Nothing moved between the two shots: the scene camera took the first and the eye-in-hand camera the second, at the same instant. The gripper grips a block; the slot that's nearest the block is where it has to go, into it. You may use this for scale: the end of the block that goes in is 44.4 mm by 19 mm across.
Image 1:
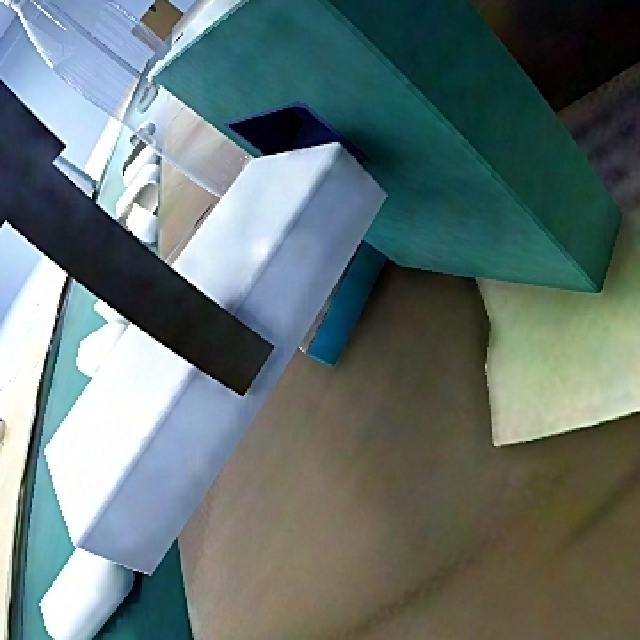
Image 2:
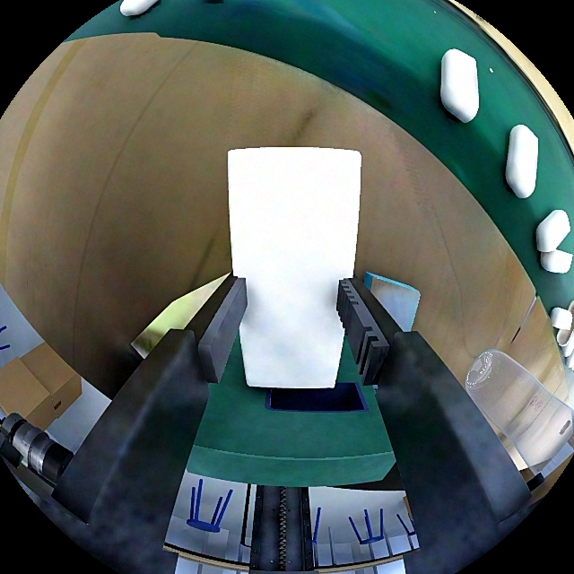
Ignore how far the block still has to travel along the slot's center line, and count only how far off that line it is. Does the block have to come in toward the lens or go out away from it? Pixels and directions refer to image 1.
out

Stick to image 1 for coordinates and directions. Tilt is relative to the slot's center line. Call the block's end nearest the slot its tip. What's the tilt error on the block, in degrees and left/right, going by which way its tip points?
5° right

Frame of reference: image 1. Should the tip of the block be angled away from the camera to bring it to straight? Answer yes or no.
no

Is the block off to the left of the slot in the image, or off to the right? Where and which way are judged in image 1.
It's off to the right.

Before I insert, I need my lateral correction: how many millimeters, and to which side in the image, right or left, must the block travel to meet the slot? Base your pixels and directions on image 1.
10.9 mm, left
